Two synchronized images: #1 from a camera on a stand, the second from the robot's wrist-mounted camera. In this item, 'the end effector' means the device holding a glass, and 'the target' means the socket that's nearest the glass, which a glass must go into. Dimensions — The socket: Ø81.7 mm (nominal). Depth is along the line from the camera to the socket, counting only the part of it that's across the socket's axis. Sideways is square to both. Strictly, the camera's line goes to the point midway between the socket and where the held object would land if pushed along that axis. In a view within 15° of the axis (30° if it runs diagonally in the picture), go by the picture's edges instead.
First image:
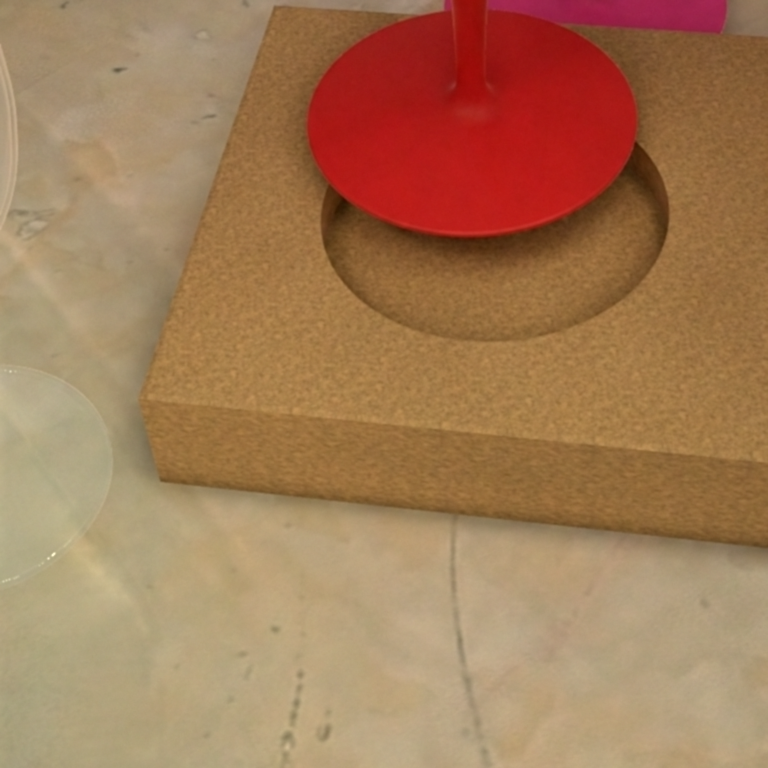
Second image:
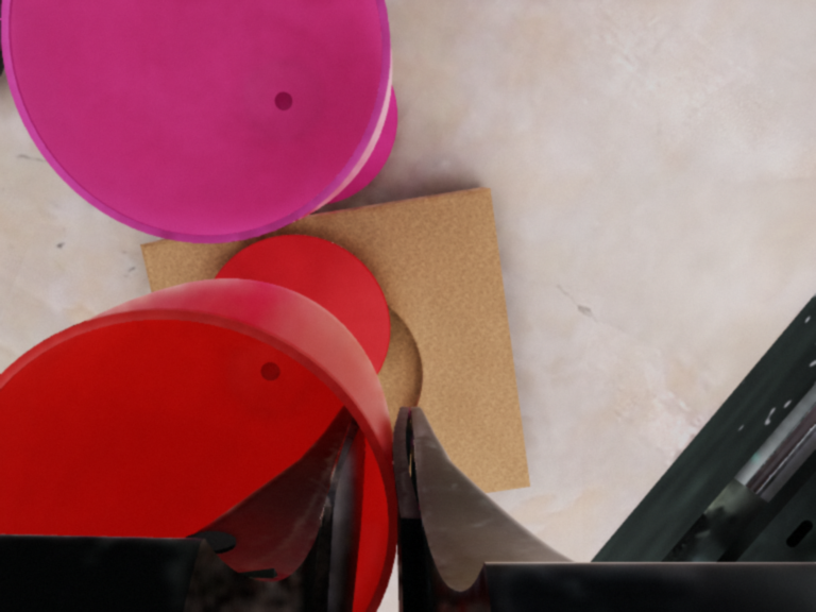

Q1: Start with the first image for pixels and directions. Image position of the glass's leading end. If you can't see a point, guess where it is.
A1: [471, 120]
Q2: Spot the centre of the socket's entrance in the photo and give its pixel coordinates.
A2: [493, 210]
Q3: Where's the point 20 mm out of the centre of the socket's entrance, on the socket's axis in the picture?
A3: [491, 148]
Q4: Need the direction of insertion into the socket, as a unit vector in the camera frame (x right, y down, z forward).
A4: [0.07, 0.64, 0.76]
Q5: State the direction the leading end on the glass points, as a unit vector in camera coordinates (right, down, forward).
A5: [0.05, 0.64, 0.77]
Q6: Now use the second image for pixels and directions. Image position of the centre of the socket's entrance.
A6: [329, 376]
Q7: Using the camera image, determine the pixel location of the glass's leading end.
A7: [296, 327]
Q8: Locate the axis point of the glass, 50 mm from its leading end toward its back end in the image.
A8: [277, 359]
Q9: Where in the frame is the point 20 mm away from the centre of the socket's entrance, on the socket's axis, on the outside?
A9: [324, 390]
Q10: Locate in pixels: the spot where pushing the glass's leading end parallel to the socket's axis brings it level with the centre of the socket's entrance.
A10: [298, 325]
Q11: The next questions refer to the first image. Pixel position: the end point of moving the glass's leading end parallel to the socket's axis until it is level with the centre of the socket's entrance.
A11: [472, 136]
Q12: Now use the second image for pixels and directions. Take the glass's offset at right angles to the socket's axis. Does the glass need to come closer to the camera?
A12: No.
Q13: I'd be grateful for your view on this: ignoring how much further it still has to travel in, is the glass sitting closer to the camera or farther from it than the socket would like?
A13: closer
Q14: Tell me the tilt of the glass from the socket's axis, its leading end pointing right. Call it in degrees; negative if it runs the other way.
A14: -1
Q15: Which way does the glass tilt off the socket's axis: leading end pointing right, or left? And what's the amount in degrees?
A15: Left, 1°
